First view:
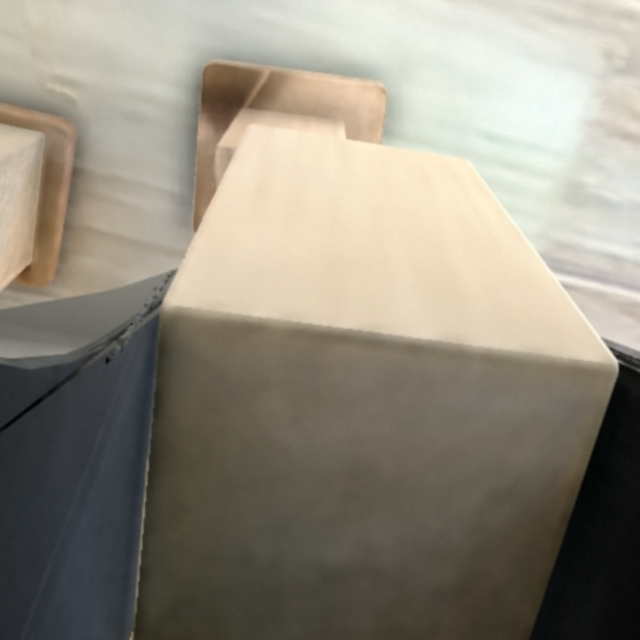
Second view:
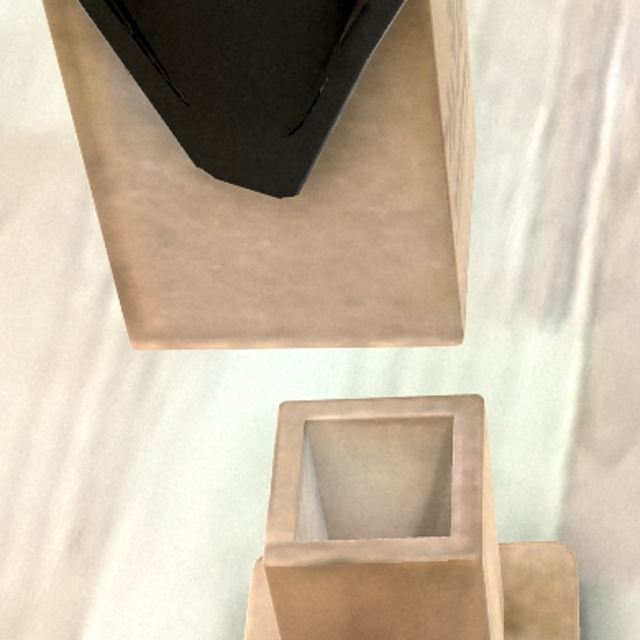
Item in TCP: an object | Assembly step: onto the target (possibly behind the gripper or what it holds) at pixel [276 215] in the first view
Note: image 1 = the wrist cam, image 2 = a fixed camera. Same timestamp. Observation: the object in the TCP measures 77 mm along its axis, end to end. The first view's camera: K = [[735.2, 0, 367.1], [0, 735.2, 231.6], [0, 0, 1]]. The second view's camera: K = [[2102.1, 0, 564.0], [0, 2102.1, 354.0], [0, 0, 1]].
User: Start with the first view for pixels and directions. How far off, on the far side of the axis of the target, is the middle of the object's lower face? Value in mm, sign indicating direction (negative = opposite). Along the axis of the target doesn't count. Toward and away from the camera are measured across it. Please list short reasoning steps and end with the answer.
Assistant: The first view: leading end at (342, 248), target at (276, 215)
The second view: leading end at (311, 238), target at (376, 476)
Let g be the gap along the axis, d the offset away from the first view's camera, and s the offset to the right in the first view
s ≈ 14.9 mm
In the first view it looks 3.4 mm out along the axis: 0.32 g + 0.94 d - 0.12 s = 3.4
In the second view it looks 33.5 mm out along the axis: 0.65 g - 0.11 d + 0.76 s = 33.5
Solving: g = 33.1 mm, d = -5.8 mm
So: -5.8
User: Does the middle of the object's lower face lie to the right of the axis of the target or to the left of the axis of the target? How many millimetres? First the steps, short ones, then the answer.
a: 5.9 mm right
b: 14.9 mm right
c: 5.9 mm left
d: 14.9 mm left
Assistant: Leading end at (342, 248), target at (276, 215)
Gap along the axis ≈ 33.6 mm
Pushed straight on, it lands at (340, 198)
Its miss has a component of 62.2 px to the right
Scale that way ≈ 4.18 px/mm
Offset = 62.2 / 4.18 = 14.9 mm
So: b
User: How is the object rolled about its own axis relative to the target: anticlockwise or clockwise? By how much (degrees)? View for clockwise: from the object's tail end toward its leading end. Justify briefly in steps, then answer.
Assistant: Across its leading end, its midline runs from (234, 233) to (447, 262)
Matched to the target, that would run from (234, 235) to (448, 260)
So it's rolled about 1° clockwise
So: clockwise, 1°
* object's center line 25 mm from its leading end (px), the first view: (346, 302)
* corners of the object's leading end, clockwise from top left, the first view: (247, 122), (470, 156), (426, 358), (222, 333)
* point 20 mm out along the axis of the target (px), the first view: (269, 244)
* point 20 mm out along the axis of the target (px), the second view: (361, 382)
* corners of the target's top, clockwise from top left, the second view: (277, 397), (486, 390), (483, 560), (258, 568)
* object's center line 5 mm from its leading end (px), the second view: (307, 211)
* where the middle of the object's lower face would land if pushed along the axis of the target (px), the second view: (339, 401)
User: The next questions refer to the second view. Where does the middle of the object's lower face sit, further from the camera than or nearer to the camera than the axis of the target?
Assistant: further
